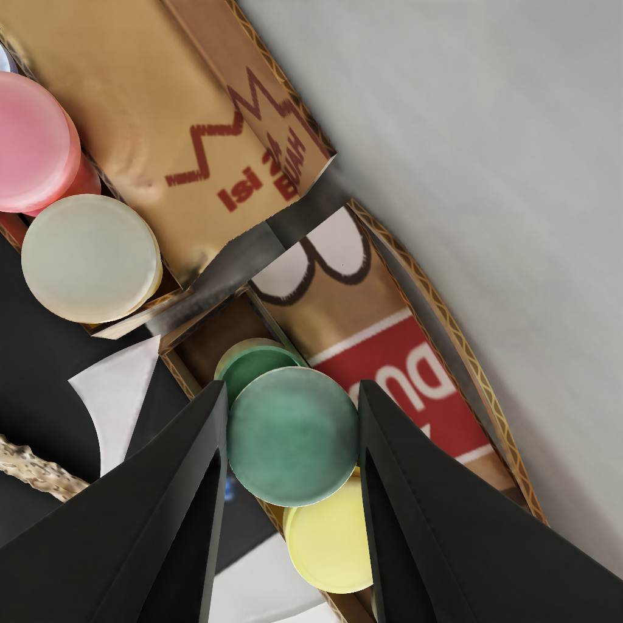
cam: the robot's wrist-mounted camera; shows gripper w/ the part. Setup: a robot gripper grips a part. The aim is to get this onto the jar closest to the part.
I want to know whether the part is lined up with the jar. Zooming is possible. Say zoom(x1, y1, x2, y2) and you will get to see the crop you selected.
zoom(160, 320, 390, 550)
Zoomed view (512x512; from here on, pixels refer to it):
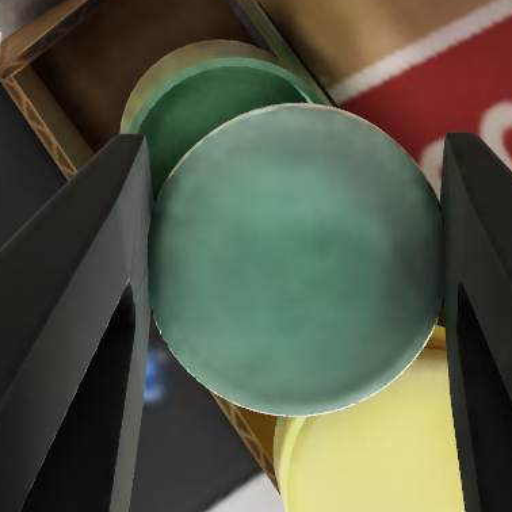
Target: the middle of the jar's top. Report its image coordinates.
(234, 168)
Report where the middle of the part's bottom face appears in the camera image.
(297, 246)
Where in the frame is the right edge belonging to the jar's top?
(344, 165)
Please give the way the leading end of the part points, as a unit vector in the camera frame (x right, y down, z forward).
[-0.03, 0.07, 1.00]
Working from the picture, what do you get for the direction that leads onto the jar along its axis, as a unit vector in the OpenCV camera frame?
[-0.17, -0.01, 0.99]
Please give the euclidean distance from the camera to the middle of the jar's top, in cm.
13.3 cm
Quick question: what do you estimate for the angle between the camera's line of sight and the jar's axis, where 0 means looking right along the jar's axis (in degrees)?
10.8°
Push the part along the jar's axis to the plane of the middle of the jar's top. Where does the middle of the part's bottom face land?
(287, 229)
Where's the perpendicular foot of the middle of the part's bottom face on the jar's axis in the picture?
(240, 182)
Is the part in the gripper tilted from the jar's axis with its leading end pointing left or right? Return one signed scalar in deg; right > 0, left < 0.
8.1
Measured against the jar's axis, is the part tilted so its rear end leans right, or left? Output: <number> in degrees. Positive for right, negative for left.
-8.1
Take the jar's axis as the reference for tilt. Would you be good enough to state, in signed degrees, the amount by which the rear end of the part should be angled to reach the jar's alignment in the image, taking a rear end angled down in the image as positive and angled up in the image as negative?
+4.7°
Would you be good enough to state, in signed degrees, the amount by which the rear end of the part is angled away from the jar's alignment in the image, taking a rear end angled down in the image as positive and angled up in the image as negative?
-4.7°
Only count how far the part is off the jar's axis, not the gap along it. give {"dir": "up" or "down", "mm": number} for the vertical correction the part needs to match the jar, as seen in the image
{"dir": "up", "mm": 7}
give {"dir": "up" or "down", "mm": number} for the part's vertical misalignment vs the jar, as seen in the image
{"dir": "down", "mm": 7}
